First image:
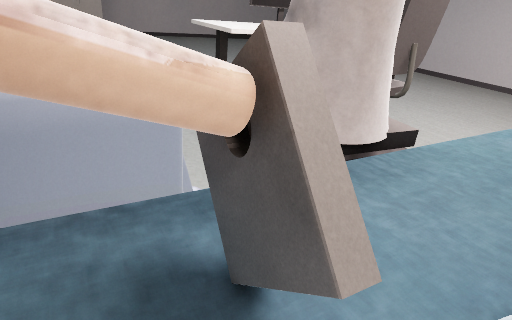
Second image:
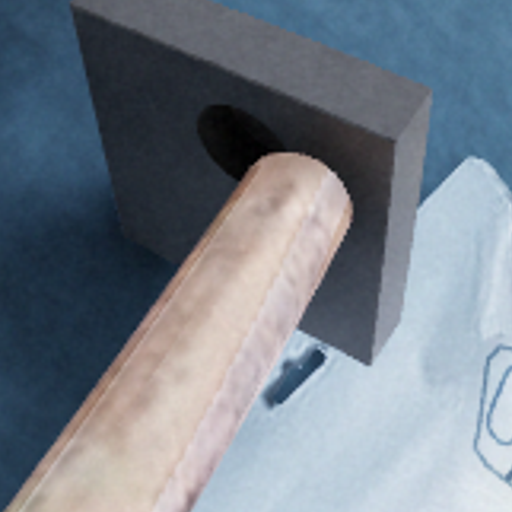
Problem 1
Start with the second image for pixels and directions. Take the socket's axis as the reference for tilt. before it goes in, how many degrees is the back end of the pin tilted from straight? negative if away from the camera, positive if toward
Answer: +16°
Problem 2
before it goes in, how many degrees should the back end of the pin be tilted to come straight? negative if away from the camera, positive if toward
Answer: -16°
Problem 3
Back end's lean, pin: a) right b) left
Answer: a
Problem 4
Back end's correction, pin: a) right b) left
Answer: b
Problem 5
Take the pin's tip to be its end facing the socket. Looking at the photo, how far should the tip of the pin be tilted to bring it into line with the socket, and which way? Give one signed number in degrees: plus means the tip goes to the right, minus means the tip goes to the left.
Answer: 4°
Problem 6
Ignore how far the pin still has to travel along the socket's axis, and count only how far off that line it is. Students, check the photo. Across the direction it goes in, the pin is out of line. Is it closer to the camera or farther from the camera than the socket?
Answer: Closer
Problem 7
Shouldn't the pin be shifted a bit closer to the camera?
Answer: No
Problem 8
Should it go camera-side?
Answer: No.
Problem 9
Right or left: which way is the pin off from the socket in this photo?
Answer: It's off to the right.
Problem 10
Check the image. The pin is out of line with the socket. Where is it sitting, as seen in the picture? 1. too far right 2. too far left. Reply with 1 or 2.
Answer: 1
